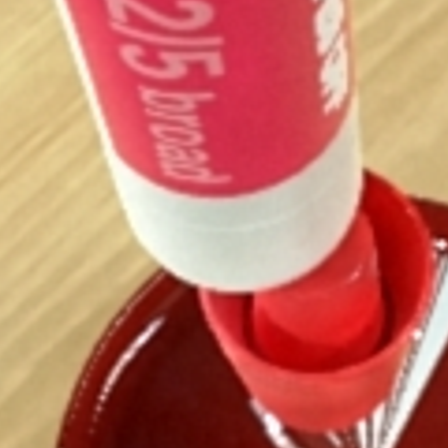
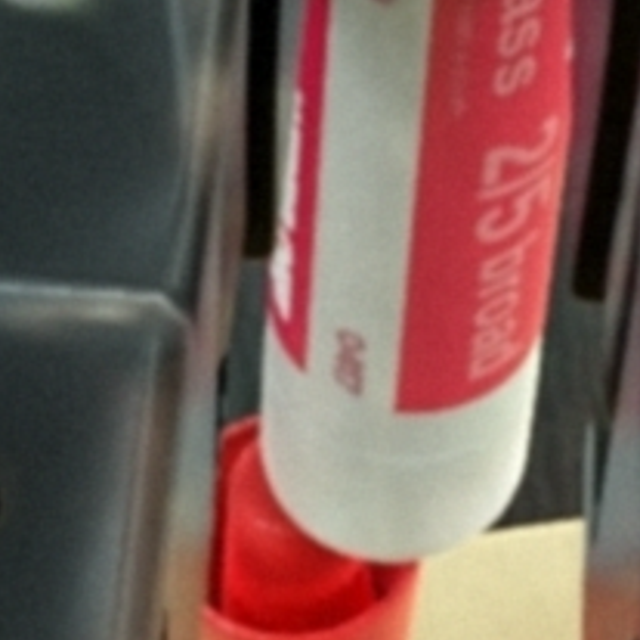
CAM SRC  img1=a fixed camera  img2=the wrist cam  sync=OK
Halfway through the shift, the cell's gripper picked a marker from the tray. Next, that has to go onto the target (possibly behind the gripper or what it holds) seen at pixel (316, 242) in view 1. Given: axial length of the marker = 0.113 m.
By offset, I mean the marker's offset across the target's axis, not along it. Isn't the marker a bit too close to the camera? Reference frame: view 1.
No
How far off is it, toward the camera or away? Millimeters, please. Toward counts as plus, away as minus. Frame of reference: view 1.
-4.9 mm
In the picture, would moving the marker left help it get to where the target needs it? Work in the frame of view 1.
No
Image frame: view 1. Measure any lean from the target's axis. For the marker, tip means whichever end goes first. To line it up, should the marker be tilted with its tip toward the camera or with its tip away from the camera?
Tilt it 3° with its tip away from the camera.
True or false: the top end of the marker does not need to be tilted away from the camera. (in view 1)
True
